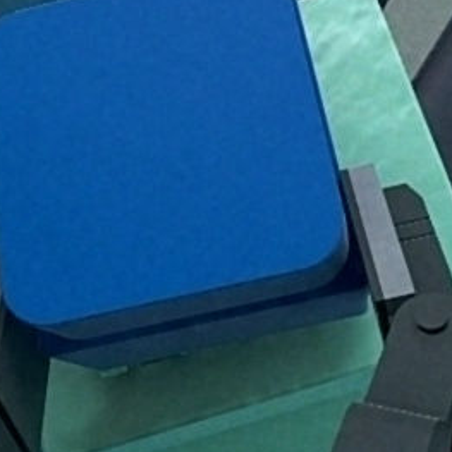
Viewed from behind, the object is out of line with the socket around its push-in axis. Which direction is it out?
Clockwise
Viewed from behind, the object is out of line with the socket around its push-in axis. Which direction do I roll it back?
Counterclockwise
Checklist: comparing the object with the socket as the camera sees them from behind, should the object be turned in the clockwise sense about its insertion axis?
No
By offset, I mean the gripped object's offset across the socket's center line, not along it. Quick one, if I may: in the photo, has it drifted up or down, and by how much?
Down, 2.3 mm
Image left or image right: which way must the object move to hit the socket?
Image left
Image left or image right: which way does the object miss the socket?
Image right
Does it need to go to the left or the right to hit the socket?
left
